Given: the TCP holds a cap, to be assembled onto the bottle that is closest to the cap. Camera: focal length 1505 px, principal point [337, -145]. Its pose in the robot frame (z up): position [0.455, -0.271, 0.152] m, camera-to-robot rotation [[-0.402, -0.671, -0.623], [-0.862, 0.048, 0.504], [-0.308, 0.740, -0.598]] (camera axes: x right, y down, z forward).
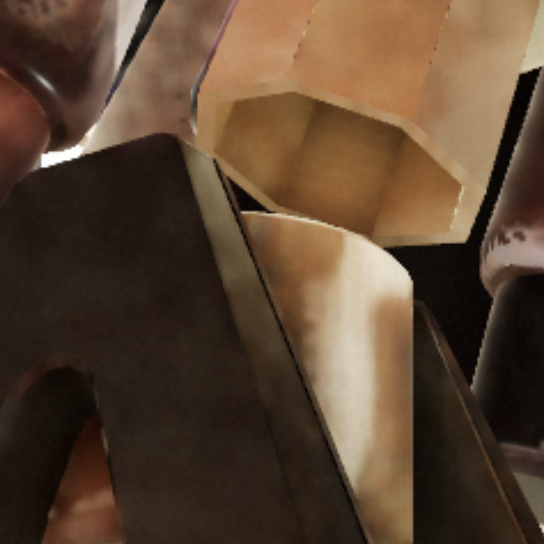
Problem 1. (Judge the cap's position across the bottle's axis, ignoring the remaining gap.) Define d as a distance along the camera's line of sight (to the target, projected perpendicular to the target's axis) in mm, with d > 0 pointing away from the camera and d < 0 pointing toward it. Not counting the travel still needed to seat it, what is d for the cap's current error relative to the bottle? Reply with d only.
7.2
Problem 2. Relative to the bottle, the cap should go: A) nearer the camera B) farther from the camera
A
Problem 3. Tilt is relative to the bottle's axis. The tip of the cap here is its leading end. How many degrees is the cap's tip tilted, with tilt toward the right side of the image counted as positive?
-18°
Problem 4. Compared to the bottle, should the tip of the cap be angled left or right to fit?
Right.
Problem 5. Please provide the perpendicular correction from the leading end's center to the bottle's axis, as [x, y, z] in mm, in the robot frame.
[3.1, -8.0, 0.0]
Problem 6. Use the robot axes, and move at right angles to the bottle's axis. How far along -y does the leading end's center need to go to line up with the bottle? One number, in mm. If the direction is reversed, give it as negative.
8.0
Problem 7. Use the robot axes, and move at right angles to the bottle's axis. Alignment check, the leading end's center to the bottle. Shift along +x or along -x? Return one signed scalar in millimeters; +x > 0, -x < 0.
3.1
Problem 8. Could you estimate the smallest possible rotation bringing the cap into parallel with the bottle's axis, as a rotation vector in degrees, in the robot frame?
[-16, 9, 0]
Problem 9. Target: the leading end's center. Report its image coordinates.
[222, 280]
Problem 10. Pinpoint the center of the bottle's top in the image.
[334, 169]
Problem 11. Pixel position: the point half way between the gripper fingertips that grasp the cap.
[245, 247]
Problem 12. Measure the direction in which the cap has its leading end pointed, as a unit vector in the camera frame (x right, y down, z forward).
[-0.01, -0.79, 0.62]
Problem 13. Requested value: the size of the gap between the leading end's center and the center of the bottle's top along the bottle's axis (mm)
7.9 mm
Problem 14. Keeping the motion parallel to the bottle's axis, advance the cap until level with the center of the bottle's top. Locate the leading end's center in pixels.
[259, 185]
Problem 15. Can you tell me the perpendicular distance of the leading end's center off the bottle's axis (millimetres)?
8.6 mm
